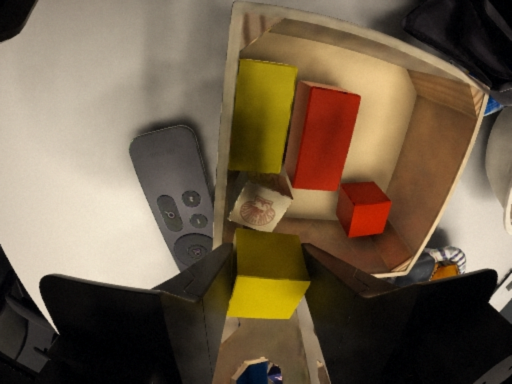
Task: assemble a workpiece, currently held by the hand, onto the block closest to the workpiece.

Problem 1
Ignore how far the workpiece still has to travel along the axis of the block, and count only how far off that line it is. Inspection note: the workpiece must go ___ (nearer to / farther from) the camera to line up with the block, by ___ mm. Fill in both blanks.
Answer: Nearer to, 1.9 mm
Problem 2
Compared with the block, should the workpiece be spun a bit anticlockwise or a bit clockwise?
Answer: clockwise
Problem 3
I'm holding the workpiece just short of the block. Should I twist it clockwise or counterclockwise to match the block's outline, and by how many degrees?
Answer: Clockwise, 14 degrees.
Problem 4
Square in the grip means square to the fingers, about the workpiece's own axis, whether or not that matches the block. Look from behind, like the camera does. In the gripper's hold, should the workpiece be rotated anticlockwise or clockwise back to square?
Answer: It should be rotated anticlockwise by 11 degrees.
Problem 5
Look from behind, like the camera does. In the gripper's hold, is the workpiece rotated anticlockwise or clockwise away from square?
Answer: It's rotated clockwise by 11 degrees.
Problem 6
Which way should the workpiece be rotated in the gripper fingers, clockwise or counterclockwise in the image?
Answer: Counterclockwise
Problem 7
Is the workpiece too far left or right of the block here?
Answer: left
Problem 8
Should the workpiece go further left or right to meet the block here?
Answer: right
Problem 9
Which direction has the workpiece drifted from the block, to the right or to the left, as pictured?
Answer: It has drifted to the left.
